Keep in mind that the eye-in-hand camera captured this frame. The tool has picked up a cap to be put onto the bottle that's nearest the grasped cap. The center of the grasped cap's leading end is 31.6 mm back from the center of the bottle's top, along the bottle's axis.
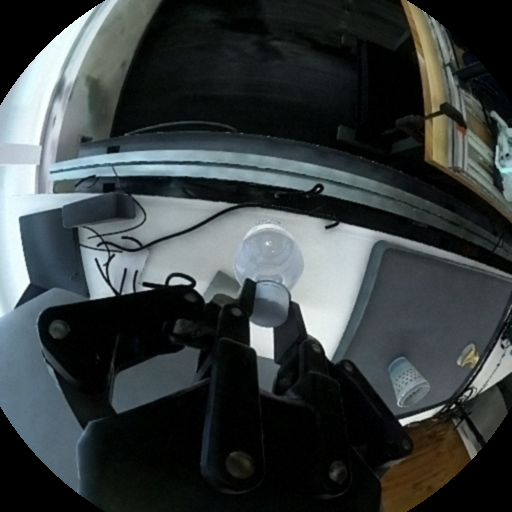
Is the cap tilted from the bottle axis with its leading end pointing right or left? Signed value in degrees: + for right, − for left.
9

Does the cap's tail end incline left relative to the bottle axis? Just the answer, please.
yes

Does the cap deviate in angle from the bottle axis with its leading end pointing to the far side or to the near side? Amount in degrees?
near side, 16°

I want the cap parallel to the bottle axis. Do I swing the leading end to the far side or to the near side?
far side

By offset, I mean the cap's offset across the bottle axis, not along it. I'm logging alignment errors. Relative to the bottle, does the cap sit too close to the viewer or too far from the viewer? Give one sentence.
It sits too close to the viewer.

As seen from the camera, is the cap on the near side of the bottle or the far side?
near

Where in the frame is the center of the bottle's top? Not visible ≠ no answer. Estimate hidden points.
(268, 279)

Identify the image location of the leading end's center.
(269, 295)

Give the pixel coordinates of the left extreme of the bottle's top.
(253, 279)

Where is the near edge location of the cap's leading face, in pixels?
(268, 278)

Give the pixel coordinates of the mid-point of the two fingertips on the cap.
(265, 302)

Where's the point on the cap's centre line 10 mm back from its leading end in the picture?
(266, 306)
